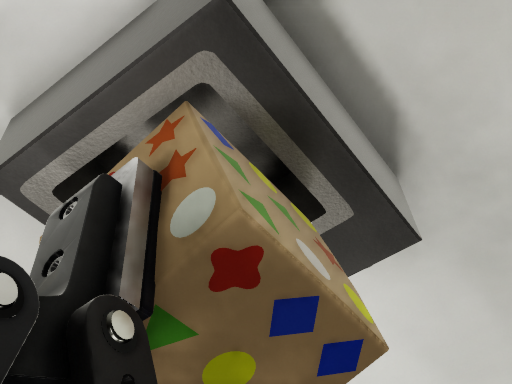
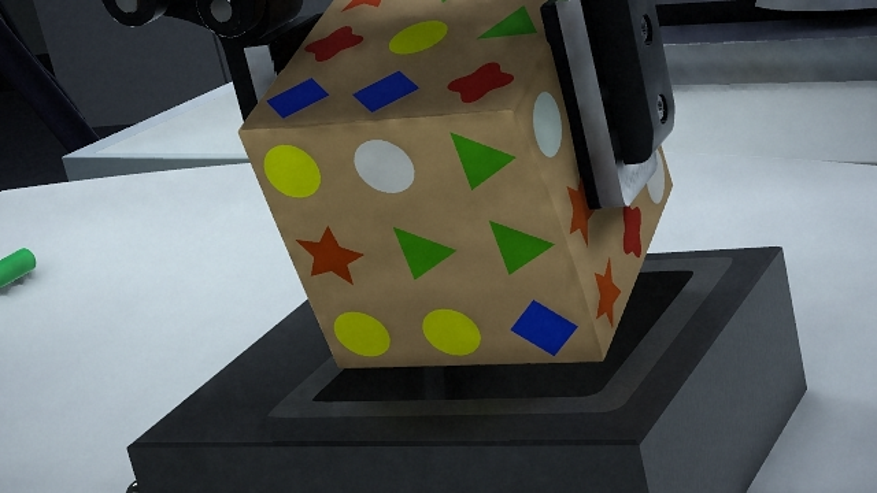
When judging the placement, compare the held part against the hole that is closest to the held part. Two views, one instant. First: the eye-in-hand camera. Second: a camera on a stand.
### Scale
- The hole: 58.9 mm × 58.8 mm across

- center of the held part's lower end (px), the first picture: (181, 226)
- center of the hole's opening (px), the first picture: (192, 202)
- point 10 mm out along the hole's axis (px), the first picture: (191, 225)
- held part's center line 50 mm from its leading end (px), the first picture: (221, 354)
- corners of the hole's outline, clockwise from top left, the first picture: (46, 192), (205, 77), (328, 212), (183, 293)
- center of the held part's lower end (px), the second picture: (511, 278)
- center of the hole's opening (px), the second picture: (509, 333)
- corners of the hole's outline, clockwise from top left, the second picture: (307, 402), (438, 282), (698, 269), (595, 397)
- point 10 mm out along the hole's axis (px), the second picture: (498, 286)
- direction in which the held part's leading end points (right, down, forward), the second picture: [0.32, 0.79, 0.53]
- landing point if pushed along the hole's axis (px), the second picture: (523, 329)
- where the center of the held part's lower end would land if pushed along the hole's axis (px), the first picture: (183, 201)
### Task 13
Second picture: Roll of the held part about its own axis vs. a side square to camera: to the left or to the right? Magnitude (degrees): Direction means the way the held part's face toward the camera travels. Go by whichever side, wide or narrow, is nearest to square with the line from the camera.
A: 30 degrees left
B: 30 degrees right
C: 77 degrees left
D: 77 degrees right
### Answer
A
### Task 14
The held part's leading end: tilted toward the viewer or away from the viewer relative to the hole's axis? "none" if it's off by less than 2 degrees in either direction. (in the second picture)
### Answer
away
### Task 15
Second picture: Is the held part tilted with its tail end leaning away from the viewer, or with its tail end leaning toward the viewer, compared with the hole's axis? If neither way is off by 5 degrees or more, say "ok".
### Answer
toward
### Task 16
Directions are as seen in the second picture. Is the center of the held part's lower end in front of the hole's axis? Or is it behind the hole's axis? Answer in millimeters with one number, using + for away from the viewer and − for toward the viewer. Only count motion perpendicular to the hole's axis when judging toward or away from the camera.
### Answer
0.7
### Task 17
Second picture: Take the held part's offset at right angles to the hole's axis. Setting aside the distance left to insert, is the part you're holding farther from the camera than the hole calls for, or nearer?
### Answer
Farther
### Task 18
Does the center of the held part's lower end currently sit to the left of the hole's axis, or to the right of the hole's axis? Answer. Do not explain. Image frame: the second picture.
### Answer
right
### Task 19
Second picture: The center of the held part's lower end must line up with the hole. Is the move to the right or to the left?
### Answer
left
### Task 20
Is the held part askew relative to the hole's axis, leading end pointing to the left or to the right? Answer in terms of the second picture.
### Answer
right
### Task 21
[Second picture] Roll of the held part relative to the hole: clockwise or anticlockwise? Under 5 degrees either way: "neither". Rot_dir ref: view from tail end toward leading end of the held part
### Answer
neither
